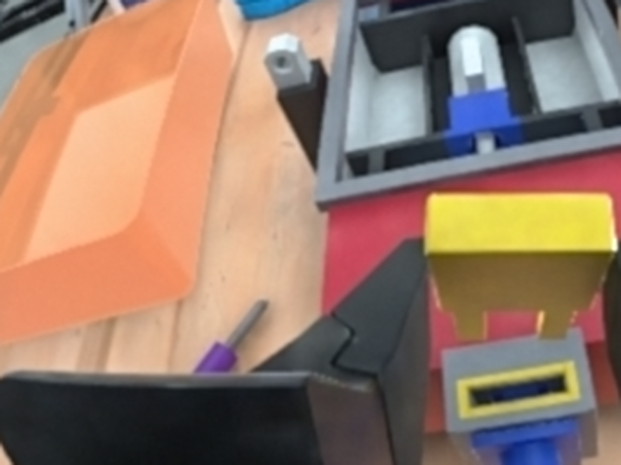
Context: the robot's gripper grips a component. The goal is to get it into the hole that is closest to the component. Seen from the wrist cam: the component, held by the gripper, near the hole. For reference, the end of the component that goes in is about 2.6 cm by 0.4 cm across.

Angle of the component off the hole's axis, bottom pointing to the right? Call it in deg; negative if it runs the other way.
-6

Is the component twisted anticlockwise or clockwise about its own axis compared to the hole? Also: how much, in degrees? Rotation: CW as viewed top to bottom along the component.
7° clockwise

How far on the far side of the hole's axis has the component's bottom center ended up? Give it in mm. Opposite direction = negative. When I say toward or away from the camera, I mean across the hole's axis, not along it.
1.4

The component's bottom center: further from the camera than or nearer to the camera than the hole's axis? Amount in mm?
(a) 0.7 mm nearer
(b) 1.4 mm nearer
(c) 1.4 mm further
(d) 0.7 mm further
c

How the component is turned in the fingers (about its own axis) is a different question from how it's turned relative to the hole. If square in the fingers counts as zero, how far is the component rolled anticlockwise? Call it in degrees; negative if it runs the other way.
-2

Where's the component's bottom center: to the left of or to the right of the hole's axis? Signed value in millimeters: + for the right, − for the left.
2.6

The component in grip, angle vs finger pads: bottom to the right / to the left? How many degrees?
1° right

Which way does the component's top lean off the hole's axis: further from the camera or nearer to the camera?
Nearer

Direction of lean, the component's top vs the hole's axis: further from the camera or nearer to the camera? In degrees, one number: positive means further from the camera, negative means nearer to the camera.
-13

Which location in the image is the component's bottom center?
(511, 337)

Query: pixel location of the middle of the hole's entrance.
(517, 390)

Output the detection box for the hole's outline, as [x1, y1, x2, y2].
[467, 371, 569, 408]

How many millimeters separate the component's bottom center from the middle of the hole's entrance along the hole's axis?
28.0 mm

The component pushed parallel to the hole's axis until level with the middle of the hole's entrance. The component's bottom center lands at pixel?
(524, 383)
